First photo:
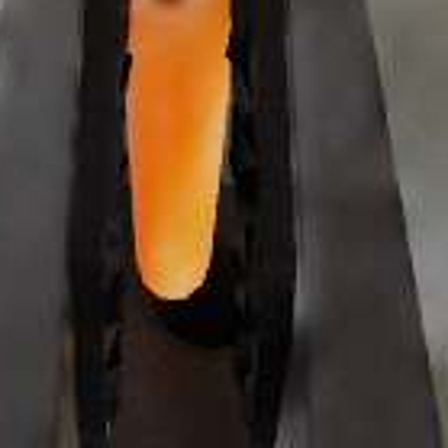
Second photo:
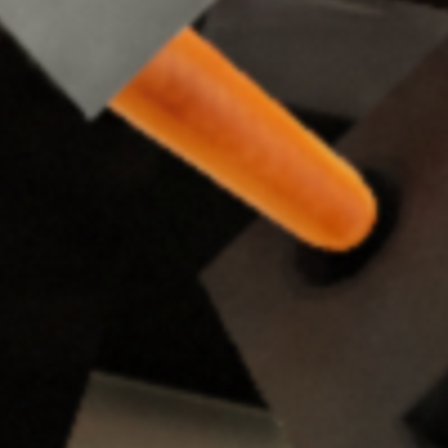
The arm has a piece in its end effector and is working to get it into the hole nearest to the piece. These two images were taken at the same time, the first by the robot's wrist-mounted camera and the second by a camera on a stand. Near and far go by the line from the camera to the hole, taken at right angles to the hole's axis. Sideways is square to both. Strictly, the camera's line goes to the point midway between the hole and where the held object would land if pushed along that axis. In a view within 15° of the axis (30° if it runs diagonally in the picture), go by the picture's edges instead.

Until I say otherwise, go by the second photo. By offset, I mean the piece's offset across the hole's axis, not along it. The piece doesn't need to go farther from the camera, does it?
Yes, it does.

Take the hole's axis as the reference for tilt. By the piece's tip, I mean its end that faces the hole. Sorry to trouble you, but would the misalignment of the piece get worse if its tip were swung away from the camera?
Yes

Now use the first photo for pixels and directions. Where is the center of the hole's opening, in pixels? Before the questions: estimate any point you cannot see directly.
[210, 294]

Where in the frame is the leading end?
[172, 278]

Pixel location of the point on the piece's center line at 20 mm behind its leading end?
[176, 135]

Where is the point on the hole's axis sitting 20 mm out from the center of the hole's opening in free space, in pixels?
[233, 161]

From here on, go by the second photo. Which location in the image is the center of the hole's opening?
[347, 227]

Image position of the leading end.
[352, 223]

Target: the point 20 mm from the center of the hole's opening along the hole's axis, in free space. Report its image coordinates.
[193, 98]

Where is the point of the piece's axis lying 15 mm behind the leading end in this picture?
[238, 135]

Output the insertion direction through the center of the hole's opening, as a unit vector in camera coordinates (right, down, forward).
[0.63, 0.56, 0.53]

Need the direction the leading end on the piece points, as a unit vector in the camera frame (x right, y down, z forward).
[0.62, 0.51, 0.60]

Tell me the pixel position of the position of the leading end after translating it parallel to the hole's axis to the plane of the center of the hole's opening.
[371, 239]

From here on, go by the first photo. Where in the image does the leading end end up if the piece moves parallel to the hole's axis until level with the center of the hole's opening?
[170, 294]

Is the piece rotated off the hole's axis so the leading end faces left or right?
Right

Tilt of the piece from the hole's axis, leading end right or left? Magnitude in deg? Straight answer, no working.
4° right
